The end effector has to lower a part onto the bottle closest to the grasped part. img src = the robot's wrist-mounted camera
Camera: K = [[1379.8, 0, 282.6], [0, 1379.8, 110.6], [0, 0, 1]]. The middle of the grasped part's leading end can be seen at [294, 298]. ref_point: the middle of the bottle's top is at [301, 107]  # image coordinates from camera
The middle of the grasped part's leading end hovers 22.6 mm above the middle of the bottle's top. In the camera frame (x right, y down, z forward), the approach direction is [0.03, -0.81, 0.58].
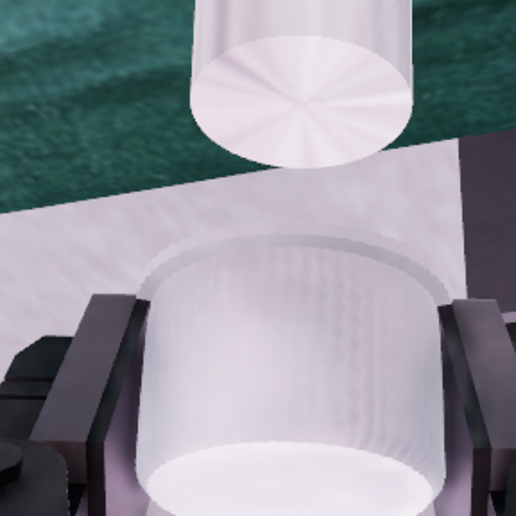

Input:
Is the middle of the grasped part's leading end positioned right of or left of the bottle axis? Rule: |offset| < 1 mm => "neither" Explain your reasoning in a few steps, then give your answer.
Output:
Leading end at [294, 298], bottle at [301, 107]
Gap along the axis ≈ 22.6 mm
Pushed straight on, it lands at [298, 130]
Its miss has a component of 2.2 px left
Scale that way ≈ 8.43 px/mm
Offset = 2.2 / 8.43 = 0.3 mm
Answer: neither
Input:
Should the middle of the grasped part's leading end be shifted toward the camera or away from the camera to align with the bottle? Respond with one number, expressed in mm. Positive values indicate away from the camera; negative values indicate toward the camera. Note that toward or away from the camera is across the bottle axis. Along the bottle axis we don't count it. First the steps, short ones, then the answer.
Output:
Leading end at [294, 298], bottle at [301, 107]
Gap along the axis ≈ 22.6 mm
Pushed straight on, it lands at [298, 130]
Its miss has a component of 23.5 px away from the camera
Scale that way ≈ 4.88 px/mm
Offset = 23.5 / 4.88 = 4.8 mm
Answer: -4.8
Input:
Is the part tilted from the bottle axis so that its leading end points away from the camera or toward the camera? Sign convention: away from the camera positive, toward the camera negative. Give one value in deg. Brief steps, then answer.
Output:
Leading end at [294, 298]
20 mm back along its center line: [290, 474]
If it were straight, that would be at [290, 472]
The difference has a component of 1.8 px away from the camera
At about 3.62 px/mm, that's 1.8 / 3.62 = 0.5 mm
Its back end leans asin(0.5 / 20) = 1° that way, so its leading end points toward the camera
Answer: -1
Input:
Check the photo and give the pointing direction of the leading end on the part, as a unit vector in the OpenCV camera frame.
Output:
[0.03, -0.83, 0.56]
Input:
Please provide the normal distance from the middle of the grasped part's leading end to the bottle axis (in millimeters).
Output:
4.8 mm
